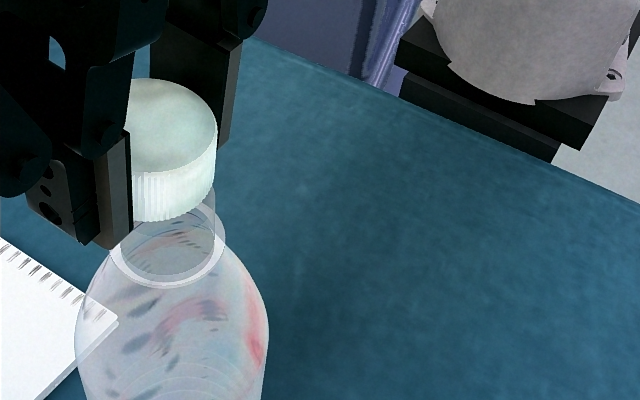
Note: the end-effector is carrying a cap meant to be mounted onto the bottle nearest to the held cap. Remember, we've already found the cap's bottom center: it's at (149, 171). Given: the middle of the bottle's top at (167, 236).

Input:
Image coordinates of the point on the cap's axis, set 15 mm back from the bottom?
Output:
(148, 129)
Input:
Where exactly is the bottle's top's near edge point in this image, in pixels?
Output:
(171, 284)
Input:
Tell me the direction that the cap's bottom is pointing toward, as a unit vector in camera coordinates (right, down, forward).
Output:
[-0.19, 0.62, 0.76]
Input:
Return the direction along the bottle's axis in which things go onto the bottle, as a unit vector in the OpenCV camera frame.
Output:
[-0.13, 0.65, 0.75]
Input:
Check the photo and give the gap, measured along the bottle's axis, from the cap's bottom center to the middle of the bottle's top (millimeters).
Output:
24.0 mm
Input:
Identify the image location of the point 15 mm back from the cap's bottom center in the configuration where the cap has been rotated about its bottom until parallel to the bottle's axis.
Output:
(145, 127)
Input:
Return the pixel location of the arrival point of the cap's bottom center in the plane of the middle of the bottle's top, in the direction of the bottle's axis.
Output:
(154, 229)
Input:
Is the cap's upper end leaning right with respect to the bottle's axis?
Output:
yes
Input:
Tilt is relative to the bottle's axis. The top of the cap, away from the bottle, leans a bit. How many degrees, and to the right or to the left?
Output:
3° to the right
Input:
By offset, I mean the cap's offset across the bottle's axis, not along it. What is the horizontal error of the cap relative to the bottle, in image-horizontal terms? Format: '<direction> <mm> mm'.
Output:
left 3.4 mm
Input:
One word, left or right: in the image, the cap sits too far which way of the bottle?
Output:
left
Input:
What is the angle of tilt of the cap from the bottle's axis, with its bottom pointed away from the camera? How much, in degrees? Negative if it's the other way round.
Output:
3
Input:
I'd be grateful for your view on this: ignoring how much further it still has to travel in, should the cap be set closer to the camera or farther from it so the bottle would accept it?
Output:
closer
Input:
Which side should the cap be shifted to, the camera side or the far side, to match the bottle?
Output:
The camera side, 2.9 mm.
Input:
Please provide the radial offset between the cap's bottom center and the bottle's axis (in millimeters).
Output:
4.5 mm
